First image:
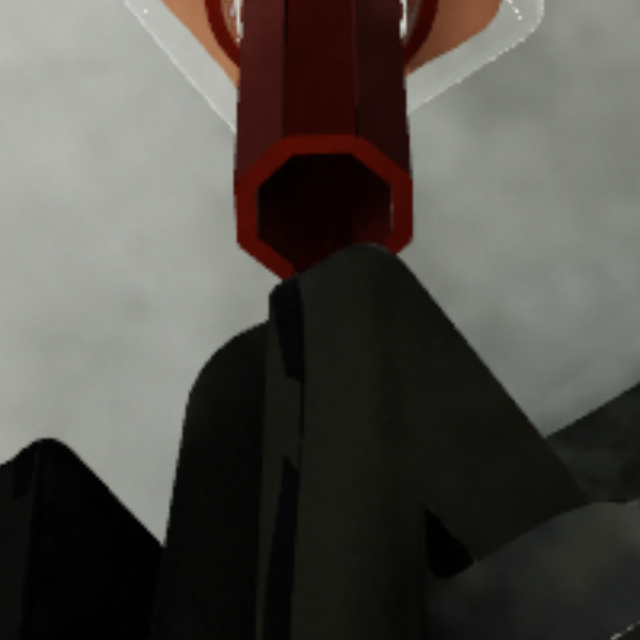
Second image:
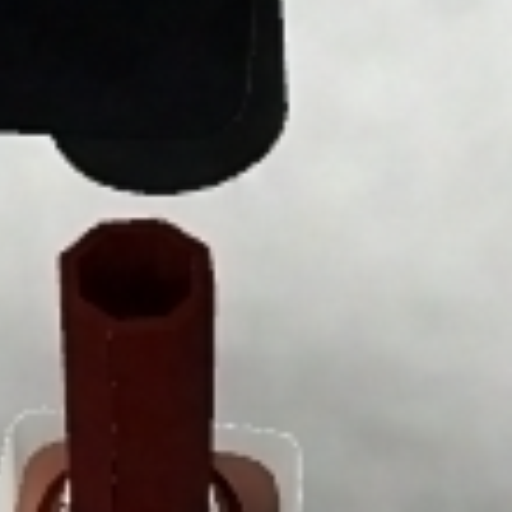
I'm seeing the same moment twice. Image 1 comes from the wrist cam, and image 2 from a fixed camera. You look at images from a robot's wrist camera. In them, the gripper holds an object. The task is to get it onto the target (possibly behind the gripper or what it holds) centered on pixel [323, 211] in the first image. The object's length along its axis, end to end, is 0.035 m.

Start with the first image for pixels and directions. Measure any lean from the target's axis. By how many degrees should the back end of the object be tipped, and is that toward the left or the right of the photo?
2°, toward the right.
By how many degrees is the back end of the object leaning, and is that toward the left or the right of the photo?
2°, toward the left.
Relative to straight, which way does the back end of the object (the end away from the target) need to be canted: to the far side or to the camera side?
Far side
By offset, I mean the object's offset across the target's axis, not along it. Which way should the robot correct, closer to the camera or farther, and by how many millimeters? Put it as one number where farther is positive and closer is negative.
-4 mm
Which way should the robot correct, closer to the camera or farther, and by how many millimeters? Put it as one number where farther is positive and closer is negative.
-4 mm
